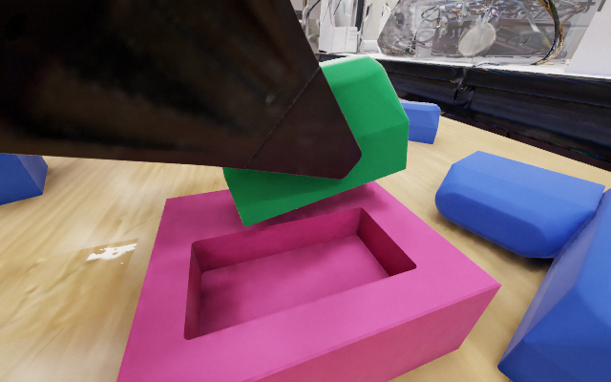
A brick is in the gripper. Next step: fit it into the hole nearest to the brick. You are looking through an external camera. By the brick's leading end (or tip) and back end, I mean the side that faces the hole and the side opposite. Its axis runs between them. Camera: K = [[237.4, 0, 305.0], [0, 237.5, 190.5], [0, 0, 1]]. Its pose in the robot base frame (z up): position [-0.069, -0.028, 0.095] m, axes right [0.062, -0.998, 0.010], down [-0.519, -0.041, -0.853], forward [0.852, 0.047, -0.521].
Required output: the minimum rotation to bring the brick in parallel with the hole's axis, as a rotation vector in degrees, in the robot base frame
[10, 2, 0]

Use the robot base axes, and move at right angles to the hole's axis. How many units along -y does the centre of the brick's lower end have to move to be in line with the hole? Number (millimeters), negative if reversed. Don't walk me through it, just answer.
-4.2

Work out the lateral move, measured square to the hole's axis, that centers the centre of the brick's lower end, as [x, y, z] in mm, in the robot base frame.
[-30.9, 4.2, 0.0]

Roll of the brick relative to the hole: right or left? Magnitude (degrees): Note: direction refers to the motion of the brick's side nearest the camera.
1.5° right

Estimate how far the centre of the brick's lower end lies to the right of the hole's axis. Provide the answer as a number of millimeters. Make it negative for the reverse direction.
5.4

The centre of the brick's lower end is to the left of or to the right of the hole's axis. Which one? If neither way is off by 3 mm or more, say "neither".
Right

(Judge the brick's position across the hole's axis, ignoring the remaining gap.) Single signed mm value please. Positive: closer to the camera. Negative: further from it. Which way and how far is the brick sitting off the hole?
-30.7

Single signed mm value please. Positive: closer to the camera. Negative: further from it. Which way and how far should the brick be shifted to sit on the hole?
30.7

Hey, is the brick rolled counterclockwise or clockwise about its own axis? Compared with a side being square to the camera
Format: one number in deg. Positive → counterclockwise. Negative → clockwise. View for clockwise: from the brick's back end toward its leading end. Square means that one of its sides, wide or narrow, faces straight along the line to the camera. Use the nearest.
18.1

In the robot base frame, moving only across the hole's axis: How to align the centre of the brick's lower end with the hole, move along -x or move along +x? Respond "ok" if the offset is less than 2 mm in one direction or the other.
-x

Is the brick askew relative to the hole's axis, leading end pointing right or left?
Right
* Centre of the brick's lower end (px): [315, 177]
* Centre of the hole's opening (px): [299, 254]
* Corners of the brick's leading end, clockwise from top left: [234, 185], [362, 144], [407, 168], [244, 228]
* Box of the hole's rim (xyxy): [183, 206, 418, 341]
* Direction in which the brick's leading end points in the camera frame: [0.17, 0.83, 0.53]
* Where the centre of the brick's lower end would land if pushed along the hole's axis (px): [314, 201]
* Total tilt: 10.3°
